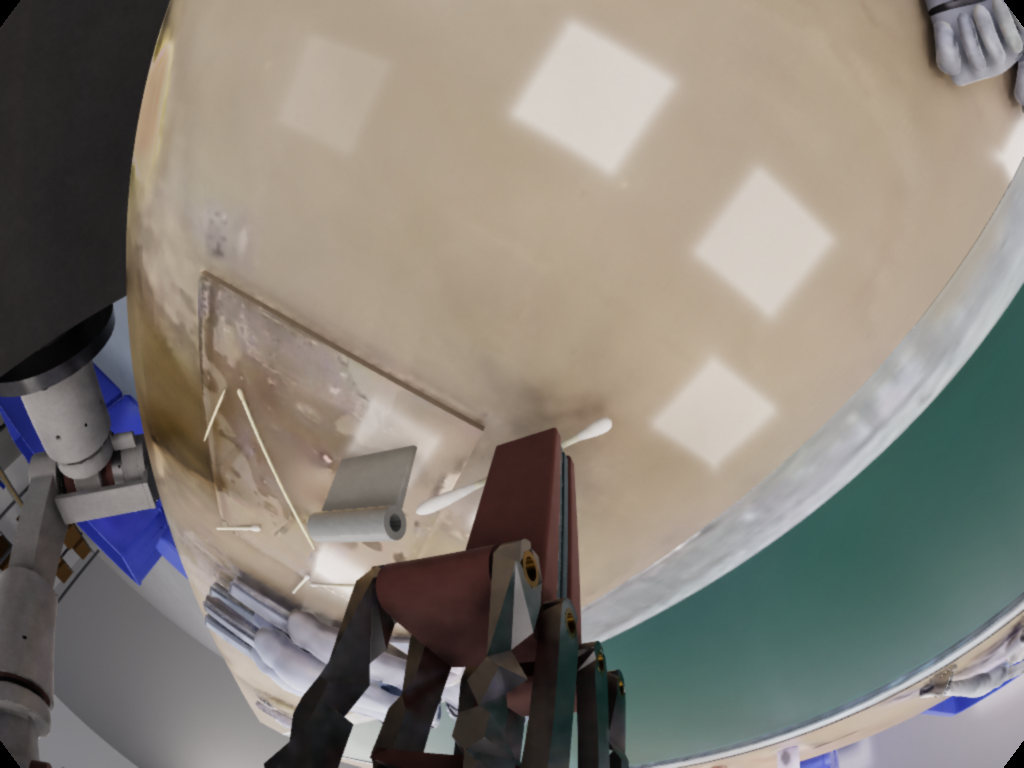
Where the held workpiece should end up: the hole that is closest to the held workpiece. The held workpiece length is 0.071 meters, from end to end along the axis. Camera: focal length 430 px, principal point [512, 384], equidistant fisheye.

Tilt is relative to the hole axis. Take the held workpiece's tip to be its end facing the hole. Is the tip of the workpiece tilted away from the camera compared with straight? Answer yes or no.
no
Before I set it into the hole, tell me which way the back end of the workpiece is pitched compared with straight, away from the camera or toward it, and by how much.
Away from the camera by 15°
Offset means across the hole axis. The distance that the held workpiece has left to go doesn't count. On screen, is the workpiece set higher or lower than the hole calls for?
higher
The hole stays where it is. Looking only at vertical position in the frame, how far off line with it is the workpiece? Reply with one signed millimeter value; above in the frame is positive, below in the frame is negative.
+3 mm
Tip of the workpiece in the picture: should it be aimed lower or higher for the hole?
higher
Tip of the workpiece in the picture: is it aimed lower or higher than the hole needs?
lower
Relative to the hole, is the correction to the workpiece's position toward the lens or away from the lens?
Toward the lens
